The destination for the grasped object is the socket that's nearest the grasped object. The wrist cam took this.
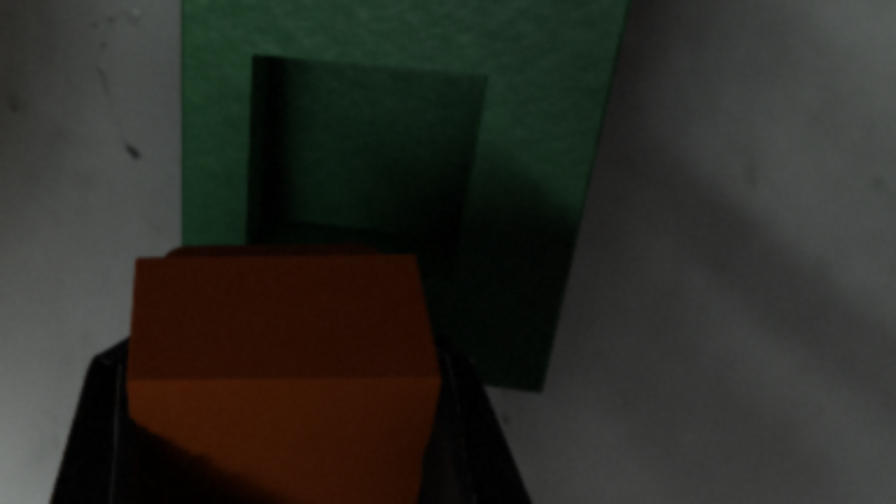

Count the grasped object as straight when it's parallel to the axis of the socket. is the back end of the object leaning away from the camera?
yes

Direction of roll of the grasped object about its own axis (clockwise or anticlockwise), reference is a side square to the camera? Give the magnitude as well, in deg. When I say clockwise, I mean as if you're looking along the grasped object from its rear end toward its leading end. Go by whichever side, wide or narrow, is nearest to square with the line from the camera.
4° clockwise

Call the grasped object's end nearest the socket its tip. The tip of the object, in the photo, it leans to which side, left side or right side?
left

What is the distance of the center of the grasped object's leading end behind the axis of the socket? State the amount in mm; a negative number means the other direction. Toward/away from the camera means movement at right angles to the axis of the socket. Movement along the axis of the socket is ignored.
+5.2

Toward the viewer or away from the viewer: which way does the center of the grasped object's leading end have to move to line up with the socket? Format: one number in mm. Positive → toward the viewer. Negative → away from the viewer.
+5.2

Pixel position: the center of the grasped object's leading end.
(270,322)

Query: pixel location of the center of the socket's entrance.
(357,172)

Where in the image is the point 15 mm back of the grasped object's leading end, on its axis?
(275,413)

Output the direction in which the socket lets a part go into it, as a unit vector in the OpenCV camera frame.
[0.22, -0.53, 0.82]

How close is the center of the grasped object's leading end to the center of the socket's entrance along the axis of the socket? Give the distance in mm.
38.5 mm

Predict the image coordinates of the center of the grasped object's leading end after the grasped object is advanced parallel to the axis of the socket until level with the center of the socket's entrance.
(314,192)

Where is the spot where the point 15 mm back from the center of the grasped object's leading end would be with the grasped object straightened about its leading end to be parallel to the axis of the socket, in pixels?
(246,391)
